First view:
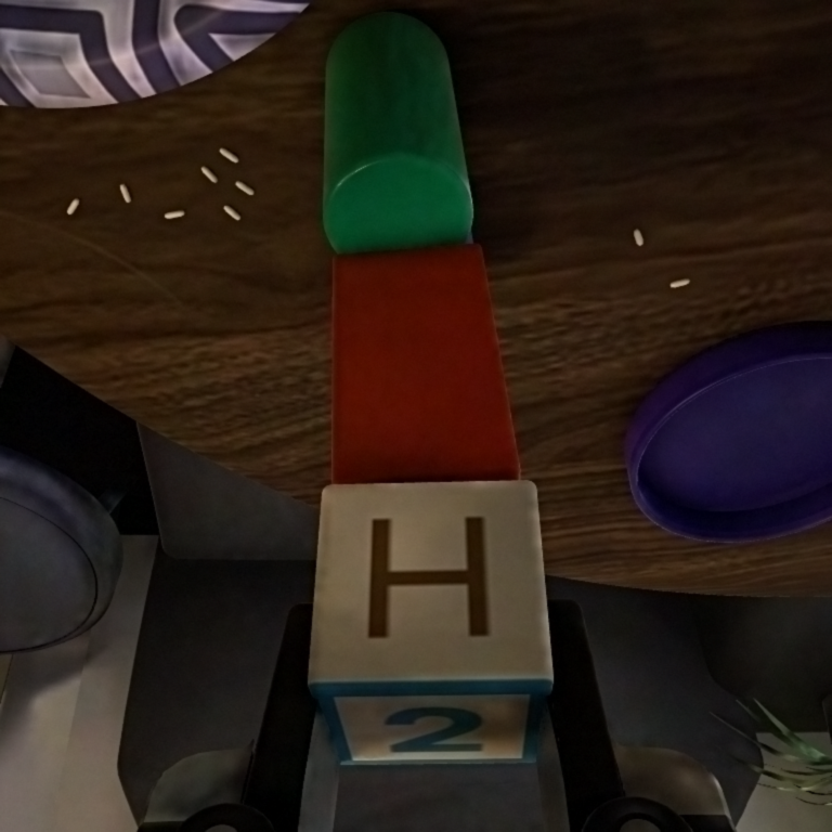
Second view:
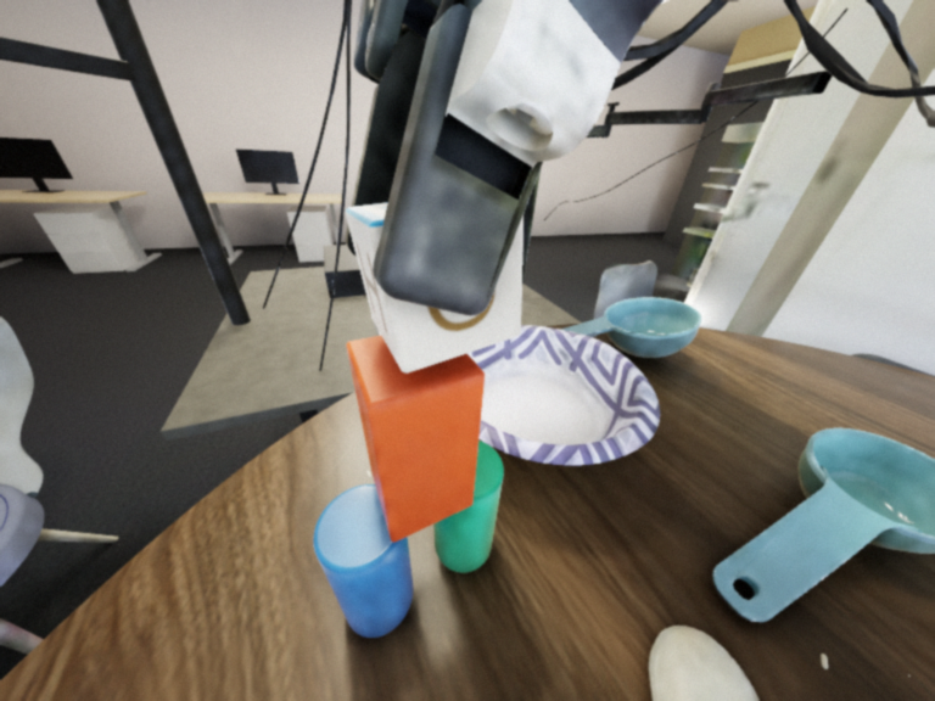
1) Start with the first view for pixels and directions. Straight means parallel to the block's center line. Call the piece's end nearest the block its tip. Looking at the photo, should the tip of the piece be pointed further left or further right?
It should be pointed further left.

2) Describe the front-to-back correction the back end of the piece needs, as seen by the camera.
Leaning toward the camera

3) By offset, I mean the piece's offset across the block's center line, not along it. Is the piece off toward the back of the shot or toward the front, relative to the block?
Toward the front

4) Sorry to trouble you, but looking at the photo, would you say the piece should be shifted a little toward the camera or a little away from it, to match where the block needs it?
away
